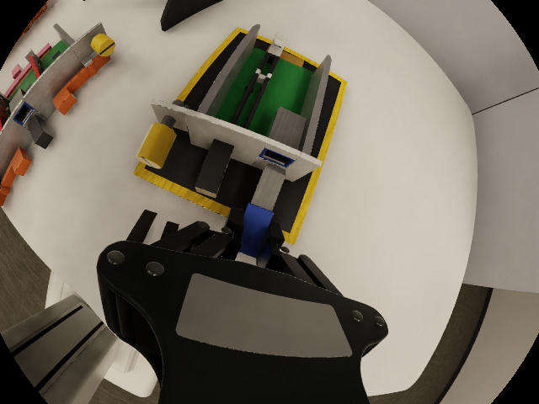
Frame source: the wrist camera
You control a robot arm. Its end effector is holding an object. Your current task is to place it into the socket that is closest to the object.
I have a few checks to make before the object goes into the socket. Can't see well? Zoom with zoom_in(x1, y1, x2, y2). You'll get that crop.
zoom_in(200, 150, 330, 280)
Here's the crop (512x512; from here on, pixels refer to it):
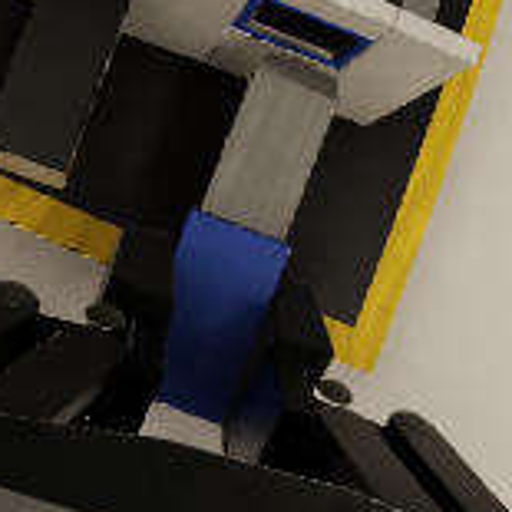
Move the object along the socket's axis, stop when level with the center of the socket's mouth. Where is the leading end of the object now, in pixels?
(308, 45)
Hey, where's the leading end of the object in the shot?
(301, 68)
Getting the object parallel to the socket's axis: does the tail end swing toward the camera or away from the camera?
Toward
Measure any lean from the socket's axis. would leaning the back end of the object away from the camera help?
no
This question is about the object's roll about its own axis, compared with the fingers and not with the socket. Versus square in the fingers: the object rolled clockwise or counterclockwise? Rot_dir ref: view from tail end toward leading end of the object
Counterclockwise
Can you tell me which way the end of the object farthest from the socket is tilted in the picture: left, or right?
Left
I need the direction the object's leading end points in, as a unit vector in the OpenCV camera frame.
[0.36, -0.93, -0.01]
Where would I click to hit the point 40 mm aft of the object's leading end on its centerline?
(196, 338)
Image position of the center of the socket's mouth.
(299, 33)
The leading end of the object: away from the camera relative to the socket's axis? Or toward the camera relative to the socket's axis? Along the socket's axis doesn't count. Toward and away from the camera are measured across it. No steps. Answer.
Away
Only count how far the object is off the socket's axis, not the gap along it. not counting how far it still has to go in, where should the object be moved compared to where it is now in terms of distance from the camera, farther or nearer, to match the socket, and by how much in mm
nearer, 3 mm
